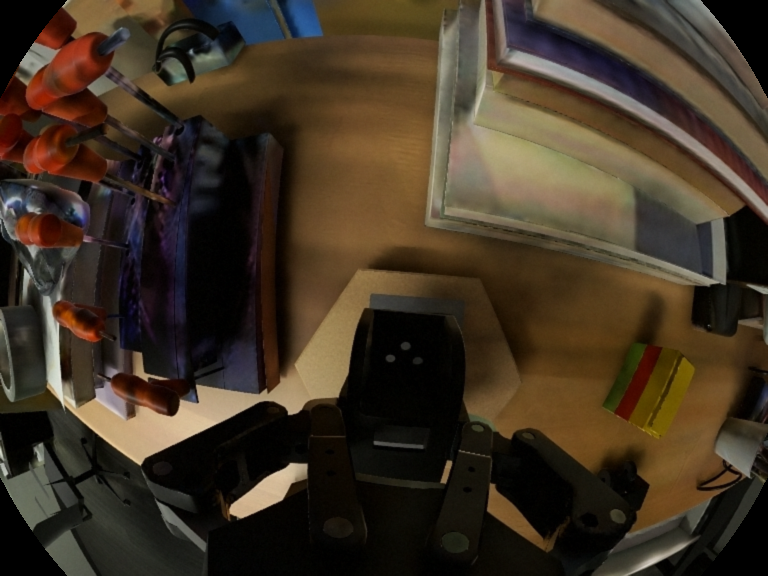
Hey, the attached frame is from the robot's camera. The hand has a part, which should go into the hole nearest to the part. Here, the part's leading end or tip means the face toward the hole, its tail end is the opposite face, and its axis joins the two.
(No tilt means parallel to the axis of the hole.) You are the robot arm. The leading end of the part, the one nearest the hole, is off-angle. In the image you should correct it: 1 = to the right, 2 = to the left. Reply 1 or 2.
2
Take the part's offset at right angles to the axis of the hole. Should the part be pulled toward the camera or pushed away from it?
pushed
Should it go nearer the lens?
No
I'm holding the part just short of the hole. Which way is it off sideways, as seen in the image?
Left.
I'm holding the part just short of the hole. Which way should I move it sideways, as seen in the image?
Right.
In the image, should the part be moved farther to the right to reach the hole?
Yes
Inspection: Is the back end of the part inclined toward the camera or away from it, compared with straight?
The back end is inclined 13° away from the camera.
